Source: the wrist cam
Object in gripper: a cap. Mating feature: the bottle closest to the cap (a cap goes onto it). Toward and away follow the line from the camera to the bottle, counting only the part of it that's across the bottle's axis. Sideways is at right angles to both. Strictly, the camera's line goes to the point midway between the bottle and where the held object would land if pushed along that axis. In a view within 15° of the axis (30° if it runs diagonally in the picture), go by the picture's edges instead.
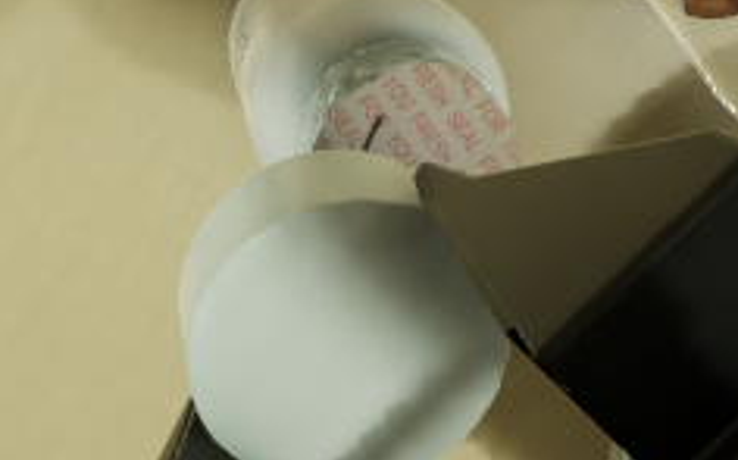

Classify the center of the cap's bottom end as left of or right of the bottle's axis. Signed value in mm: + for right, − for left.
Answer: -21.3
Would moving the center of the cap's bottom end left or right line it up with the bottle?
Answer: Right
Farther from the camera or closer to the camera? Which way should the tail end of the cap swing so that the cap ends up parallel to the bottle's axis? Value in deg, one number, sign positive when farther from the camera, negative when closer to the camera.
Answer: -1.0
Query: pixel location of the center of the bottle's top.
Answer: (419, 170)
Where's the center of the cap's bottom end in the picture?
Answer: (328, 288)
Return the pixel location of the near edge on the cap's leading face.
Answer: (263, 166)
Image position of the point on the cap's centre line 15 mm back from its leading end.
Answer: (349, 344)
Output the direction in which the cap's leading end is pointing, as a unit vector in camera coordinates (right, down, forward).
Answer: [-0.12, -0.24, 0.96]
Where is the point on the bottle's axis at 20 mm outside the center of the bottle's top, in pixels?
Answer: (453, 220)
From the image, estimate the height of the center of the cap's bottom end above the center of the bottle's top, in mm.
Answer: 22.7 mm
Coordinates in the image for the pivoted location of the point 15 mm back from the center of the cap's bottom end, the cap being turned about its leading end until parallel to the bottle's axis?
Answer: (348, 343)
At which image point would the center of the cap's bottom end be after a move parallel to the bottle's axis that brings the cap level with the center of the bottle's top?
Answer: (305, 223)
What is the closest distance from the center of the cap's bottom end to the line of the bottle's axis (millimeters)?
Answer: 21.3 mm
